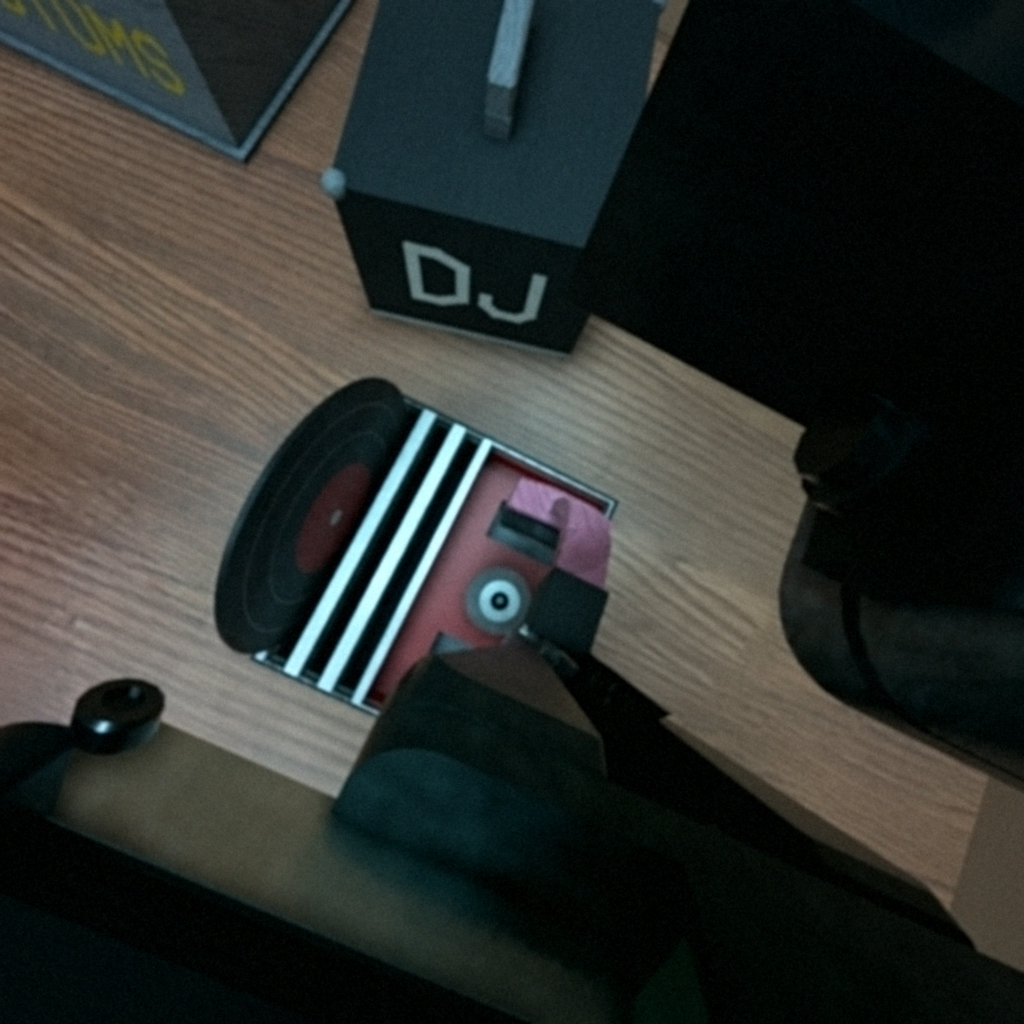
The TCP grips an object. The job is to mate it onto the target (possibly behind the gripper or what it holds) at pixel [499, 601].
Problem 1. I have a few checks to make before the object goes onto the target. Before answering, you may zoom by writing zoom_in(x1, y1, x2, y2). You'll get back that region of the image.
zoom_in(290, 500, 650, 860)
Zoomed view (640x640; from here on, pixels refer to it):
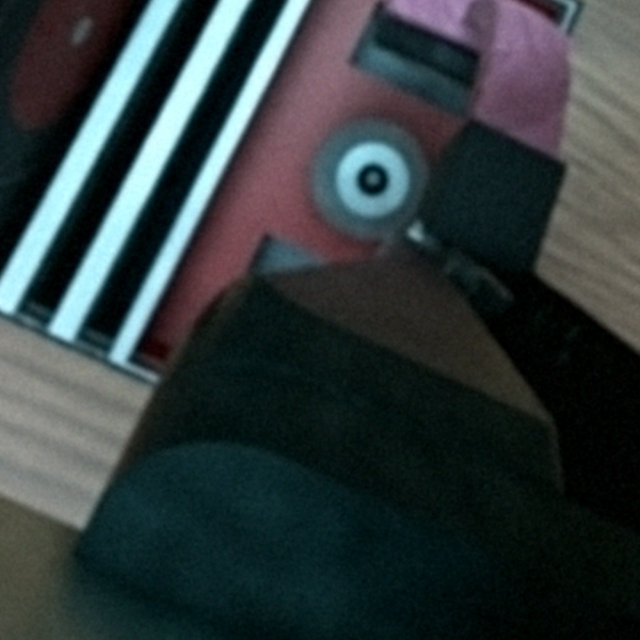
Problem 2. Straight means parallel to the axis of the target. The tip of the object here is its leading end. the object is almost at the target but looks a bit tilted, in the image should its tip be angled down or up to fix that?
its tip should be angled down.
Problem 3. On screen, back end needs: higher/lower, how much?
Higher, 5°
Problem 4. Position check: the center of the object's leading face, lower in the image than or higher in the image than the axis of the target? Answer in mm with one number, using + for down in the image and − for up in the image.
0
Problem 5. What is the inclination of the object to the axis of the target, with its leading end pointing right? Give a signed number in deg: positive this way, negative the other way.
1
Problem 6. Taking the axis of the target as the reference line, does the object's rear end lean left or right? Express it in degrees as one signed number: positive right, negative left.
-1
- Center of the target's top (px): (372,179)
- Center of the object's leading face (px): (384,186)
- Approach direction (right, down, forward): [-0.11, 0.13, 0.98]
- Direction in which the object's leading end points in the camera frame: [-0.09, 0.04, 1.00]
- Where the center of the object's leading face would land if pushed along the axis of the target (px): (373,179)
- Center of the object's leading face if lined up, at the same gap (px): (384,187)
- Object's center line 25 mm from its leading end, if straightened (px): (395,193)
